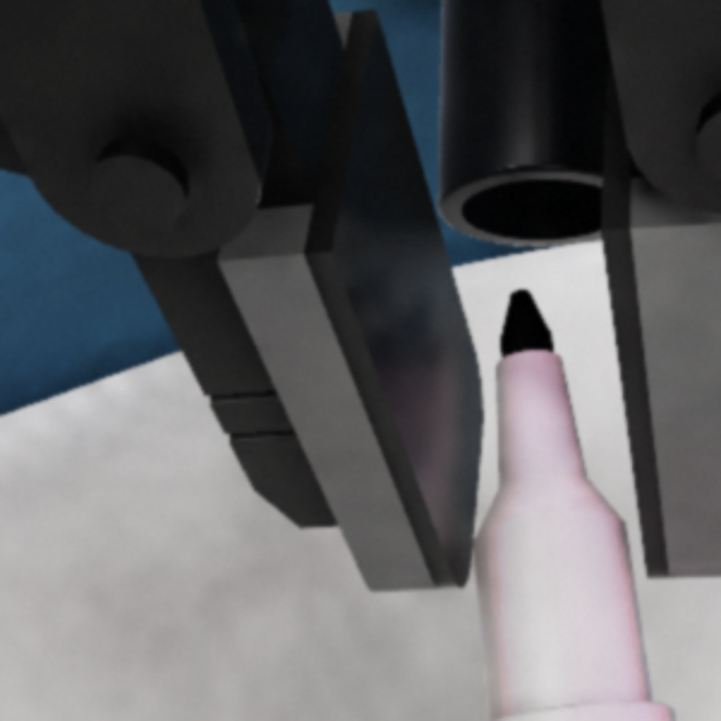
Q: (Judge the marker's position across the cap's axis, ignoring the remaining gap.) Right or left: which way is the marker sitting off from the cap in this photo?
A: left
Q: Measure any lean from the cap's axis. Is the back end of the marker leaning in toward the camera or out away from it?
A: toward
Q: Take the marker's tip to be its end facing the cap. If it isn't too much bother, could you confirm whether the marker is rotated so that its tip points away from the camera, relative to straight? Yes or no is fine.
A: Yes
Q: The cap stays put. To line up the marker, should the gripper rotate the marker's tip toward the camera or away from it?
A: Rotate the tip 6.9° toward the camera.
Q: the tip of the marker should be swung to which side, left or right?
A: right
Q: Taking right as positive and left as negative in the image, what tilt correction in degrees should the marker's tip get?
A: 5.5°
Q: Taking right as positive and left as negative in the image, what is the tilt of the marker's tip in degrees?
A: -5.5°
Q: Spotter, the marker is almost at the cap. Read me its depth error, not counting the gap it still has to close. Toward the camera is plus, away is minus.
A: -6.1 mm
